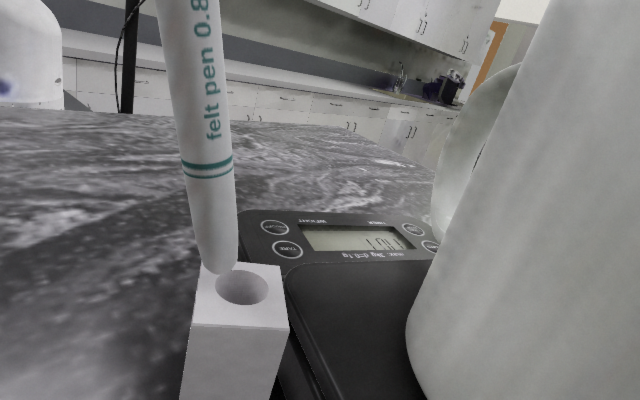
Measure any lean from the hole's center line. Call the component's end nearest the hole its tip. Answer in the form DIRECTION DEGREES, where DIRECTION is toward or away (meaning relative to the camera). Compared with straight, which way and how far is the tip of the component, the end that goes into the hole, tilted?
away 6
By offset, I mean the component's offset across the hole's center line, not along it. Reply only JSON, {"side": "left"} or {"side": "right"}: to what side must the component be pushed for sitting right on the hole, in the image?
{"side": "right"}
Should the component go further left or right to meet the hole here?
right
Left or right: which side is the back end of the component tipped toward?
Left
